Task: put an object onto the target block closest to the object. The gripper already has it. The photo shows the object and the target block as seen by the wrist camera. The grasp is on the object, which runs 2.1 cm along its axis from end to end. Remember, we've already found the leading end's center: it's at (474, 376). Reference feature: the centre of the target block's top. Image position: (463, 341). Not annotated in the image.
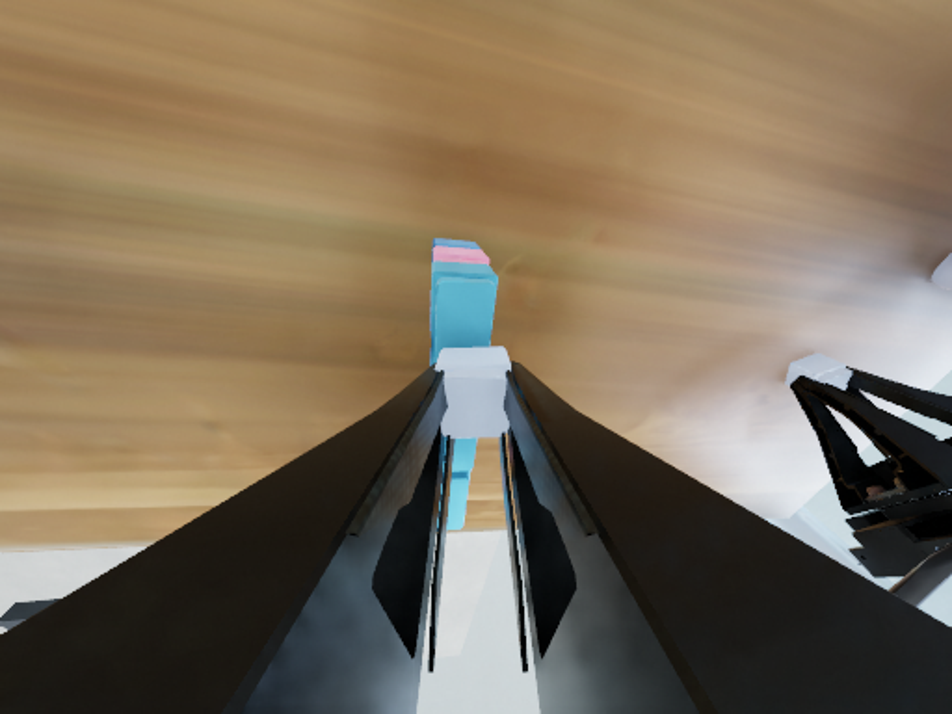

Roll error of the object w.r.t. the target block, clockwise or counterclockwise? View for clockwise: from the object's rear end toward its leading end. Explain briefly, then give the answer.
Across its leading end, its midline runs from (442, 377) to (505, 376)
Matched to the target block, that would run from (442, 374) to (505, 379)
So it's rolled about 6° counterclockwise
=> Counterclockwise
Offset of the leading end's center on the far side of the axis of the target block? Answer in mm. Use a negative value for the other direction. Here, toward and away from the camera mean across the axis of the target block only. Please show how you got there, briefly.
Leading end at (474, 376), target block at (463, 341)
Gap along the axis ≈ 5.0 mm
Pushed straight on, it lands at (472, 368)
Its miss has a component of 28.8 px to the far side
Scale that way ≈ 2.66 px/mm
Offset = 28.8 / 2.66 = 10.8 mm
=> +10.8
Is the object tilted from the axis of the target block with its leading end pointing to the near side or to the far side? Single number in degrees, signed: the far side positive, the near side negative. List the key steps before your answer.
Leading end at (474, 376)
20 mm back along its center line: (473, 407)
If it were straight, that would be at (483, 419)
The difference has a component of 11.9 px to the near side
At about 2.96 px/mm, that's 11.9 / 2.96 = 4.0 mm
Its rear end leans asin(4.0 / 20) = 12° that way, so its leading end points to the far side
=> +12
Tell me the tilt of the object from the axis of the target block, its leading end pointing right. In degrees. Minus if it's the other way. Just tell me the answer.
+5
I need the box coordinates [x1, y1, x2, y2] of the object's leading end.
[440, 346, 505, 405]
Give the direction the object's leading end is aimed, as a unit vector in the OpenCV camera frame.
[-0.01, -0.33, 0.94]
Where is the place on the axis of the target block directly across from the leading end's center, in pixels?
(464, 348)
